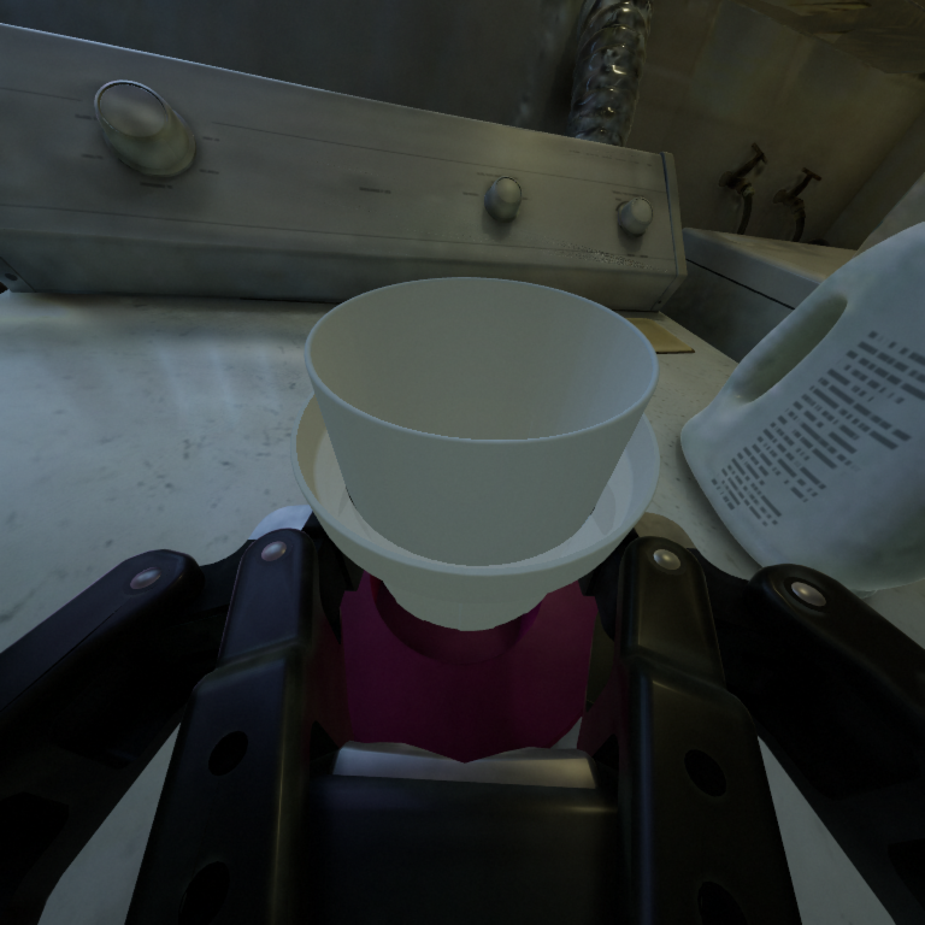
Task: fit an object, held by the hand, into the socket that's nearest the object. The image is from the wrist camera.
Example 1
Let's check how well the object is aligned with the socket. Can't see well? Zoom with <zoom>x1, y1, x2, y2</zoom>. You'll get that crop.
<zoom>150, 260, 710, 820</zoom>
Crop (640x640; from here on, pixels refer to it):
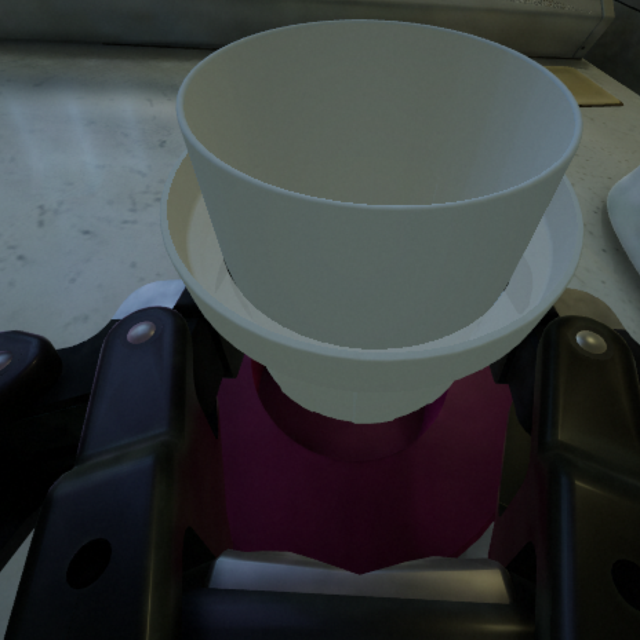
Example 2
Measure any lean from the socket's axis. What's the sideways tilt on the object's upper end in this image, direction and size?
Left, 5°
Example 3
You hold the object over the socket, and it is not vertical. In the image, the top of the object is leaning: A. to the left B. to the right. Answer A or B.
A
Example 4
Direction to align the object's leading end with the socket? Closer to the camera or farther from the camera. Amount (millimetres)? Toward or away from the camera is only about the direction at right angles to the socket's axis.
4.5 mm farther
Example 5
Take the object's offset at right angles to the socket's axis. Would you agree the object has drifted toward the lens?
Yes
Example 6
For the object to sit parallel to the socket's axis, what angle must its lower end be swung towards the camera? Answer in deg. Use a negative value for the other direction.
1
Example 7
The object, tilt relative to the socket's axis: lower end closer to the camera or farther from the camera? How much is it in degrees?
1 degree farther
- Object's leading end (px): [362, 312]
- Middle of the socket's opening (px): [353, 348]
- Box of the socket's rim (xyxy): [252, 270, 450, 460]
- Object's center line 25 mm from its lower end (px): [366, 252]
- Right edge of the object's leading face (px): [469, 334]
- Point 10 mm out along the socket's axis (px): [356, 333]
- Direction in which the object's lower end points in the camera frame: [-0.03, 0.70, 0.72]
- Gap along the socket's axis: 30.1 mm
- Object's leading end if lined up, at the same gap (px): [365, 298]
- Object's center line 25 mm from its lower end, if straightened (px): [376, 253]
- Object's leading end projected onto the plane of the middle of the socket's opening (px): [350, 360]
